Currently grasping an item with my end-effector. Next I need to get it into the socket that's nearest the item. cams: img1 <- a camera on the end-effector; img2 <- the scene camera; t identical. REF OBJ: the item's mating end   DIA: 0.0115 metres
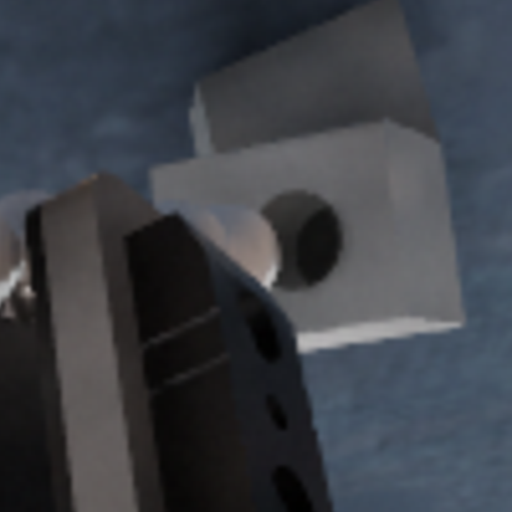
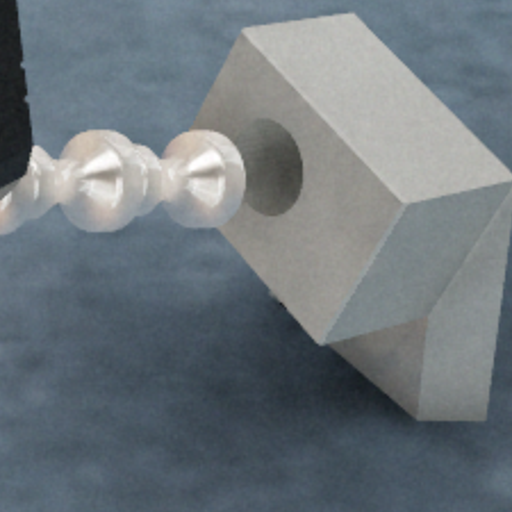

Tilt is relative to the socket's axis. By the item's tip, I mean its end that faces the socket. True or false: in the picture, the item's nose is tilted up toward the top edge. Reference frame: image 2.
False
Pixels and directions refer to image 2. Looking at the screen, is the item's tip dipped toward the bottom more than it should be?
Yes
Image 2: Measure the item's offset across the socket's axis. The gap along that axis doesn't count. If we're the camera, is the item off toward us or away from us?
toward us
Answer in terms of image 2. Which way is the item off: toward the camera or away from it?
Toward the camera, 3.6 mm.
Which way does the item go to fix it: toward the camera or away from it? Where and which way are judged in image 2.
Away from the camera, 3.6 mm.
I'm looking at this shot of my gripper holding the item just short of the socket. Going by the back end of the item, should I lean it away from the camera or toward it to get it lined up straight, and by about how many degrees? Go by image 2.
Away from the camera, 2°
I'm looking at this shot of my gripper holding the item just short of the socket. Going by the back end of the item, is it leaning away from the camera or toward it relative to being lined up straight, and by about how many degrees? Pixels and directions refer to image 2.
Toward the camera, 2°
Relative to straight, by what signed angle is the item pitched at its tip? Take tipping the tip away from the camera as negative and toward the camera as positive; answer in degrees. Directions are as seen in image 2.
-2°
